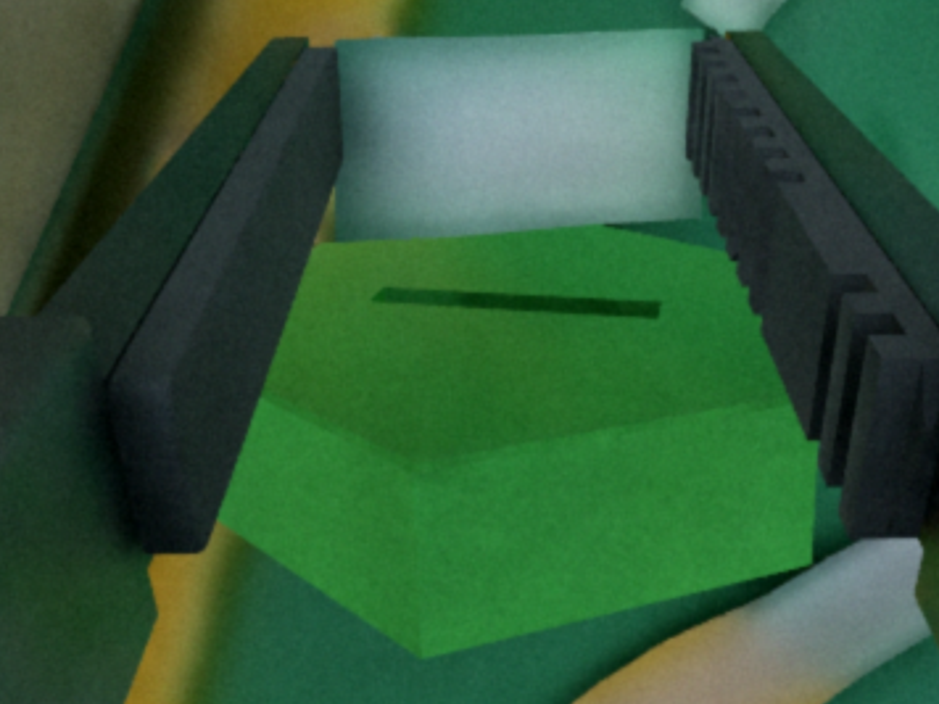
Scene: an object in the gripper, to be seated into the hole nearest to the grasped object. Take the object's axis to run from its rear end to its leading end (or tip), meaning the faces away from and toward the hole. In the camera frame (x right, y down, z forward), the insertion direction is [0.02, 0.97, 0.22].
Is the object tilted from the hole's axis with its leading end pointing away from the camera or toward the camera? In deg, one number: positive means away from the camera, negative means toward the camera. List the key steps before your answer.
If it were straight, the object would be seen about 74° from end-on
It's seen about 75° from end-on
Its rear end leans 75 - 74 = 1° away from the camera, so its leading end points toward the camera
=> -1
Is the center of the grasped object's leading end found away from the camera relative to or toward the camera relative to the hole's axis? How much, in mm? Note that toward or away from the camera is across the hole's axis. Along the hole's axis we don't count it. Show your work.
Leading end at (519, 232), hole at (513, 302)
Gap along the axis ≈ 19.9 mm
Pushed straight in, it lands at (522, 406)
Its miss has a component of 102.9 px toward the camera
Scale that way ≈ 3.17 px/mm
Offset = 102.9 / 3.17 = 32.5 mm
=> Toward, 32.5 mm
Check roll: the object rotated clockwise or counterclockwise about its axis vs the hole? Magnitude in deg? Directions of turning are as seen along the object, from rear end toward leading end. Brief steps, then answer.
Across its leading end, its midline runs from (337, 239) to (697, 225)
Matched to the hole, that would run from (349, 227) to (702, 237)
So it's rolled about 14° counterclockwise
=> Counterclockwise, 14°
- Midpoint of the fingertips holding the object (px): (518, 95)
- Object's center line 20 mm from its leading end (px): (513, 40)
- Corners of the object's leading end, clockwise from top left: (339, 235), (694, 221), (700, 228), (335, 243)
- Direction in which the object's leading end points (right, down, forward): [0.03, 0.98, 0.20]
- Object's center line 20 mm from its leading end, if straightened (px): (515, 40)
